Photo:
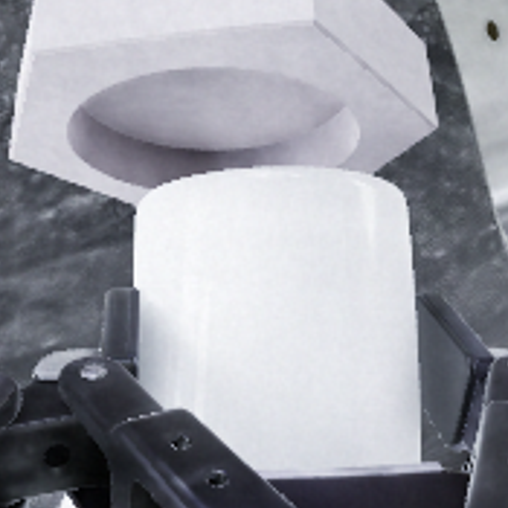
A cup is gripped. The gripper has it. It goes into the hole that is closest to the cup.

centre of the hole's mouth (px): (212, 143)
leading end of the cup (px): (271, 202)
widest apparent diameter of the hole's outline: 292 px
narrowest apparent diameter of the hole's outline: 128 px
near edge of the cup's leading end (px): (277, 163)
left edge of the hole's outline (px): (70, 146)
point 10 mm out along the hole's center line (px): (212, 182)
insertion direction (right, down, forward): [0.04, -0.95, 0.30]
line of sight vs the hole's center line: 65°
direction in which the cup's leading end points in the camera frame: [0.01, -0.98, 0.19]
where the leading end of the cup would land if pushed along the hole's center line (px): (269, 162)

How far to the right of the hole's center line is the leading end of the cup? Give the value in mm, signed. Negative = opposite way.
13.9

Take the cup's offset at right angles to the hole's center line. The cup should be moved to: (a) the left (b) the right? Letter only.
a

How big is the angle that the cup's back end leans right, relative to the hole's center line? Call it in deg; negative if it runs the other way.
1

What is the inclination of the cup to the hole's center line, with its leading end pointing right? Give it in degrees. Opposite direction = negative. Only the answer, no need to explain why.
-1

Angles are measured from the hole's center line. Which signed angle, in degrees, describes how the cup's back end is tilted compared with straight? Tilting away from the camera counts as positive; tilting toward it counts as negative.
+6°

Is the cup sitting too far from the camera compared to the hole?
Yes

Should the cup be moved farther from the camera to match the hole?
No
